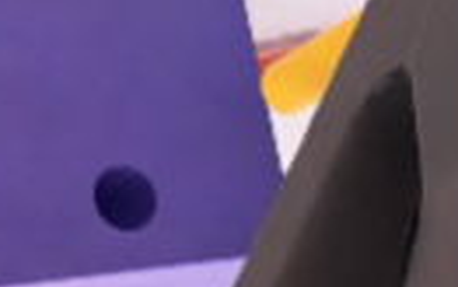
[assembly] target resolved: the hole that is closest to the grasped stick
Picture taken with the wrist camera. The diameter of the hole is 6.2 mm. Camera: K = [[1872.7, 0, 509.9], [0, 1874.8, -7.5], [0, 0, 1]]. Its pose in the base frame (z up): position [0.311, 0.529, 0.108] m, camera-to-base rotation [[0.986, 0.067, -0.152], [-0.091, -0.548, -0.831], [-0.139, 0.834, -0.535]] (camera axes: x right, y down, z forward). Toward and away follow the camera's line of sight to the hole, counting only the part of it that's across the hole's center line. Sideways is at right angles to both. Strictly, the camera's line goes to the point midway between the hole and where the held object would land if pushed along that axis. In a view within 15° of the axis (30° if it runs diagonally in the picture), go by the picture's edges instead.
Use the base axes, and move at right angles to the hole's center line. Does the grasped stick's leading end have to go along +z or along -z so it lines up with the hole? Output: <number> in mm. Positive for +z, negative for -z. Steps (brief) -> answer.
Move toward the bottom of the picture ≈ 0.0 mm, along [0.61, -0.53, 0.60]
Move to the far side ≈ -7.5 mm, along [0.45, -0.39, -0.80]
z: 0.0 × 0.6 + -7.5 × -0.8 = 6.0 mm
Final answer: +6.0
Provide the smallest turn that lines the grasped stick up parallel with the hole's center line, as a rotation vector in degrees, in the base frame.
[-3, 3, 0]
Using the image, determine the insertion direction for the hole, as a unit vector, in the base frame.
[-0.65, -0.76, 0.00]
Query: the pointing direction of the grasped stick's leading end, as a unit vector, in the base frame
[-0.65, -0.75, -0.07]
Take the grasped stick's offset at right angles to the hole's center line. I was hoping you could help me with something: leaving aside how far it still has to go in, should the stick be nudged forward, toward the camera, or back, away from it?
forward
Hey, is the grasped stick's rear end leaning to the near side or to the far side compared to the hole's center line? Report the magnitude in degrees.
Near side, 3°
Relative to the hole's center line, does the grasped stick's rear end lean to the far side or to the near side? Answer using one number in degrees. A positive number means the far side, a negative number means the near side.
-3
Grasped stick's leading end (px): (284, 89)
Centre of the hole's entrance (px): (125, 198)
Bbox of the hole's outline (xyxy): [93, 165, 156, 231]
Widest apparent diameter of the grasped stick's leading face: 57 px
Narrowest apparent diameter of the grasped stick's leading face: 48 px
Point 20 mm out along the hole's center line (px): (230, 126)
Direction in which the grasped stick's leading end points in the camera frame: [-0.57, 0.31, 0.76]
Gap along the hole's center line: 18.6 mm
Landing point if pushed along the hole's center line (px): (185, 157)
